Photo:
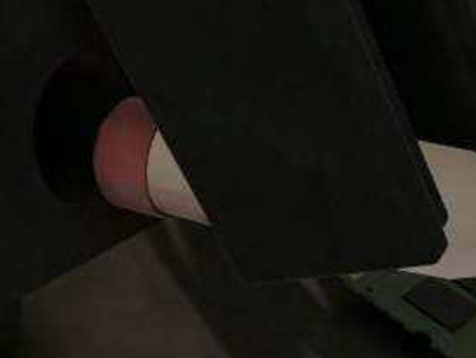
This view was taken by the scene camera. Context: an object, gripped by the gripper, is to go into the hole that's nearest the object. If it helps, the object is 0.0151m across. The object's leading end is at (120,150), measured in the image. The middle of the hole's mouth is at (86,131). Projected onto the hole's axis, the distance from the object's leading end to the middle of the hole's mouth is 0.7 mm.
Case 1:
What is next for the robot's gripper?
Tilt the object's tail end 5° up in the image and 4° closer to the camera, pivoting on its leading end. Move the object 2.1 mm up in the image and 6.3 mm closer to the camera. Then push it straight in.
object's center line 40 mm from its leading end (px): (411,205)
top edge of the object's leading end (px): (128,95)
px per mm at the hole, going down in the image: 7.7
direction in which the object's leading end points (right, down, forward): [-0.82, -0.16, 0.55]
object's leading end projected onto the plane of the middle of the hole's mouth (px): (115,149)
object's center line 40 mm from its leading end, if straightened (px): (406,171)
